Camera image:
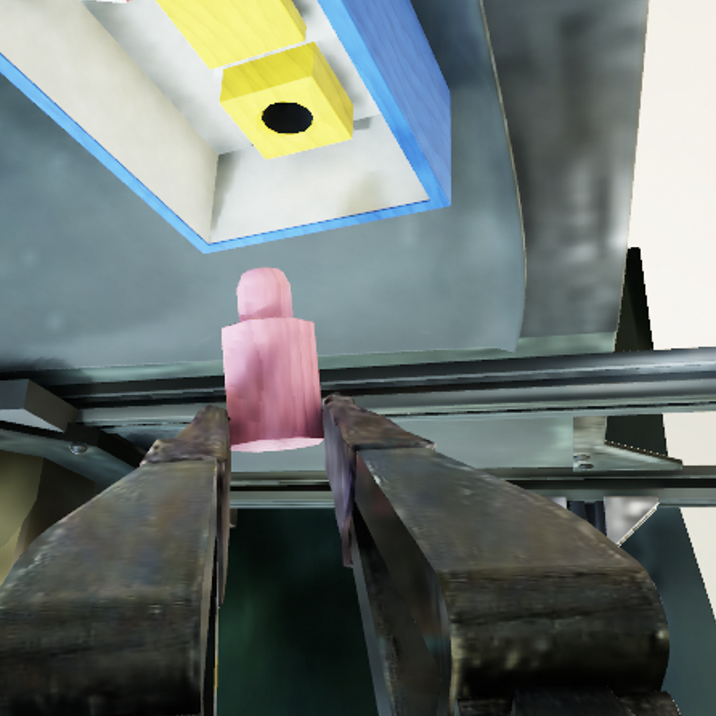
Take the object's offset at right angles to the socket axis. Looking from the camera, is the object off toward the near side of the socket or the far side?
Near side
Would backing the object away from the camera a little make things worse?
No
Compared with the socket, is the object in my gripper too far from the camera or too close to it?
It's too close to the camera.
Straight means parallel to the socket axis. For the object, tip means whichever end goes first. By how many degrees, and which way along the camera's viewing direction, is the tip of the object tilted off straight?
9° toward the camera
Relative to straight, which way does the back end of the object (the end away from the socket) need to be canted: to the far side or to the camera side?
Camera side
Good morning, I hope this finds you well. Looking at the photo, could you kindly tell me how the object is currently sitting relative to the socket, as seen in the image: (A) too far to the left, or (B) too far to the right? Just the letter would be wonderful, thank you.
A
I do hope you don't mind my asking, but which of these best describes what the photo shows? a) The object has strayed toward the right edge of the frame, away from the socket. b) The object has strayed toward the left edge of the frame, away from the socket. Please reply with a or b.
b
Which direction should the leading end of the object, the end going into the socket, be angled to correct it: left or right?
right
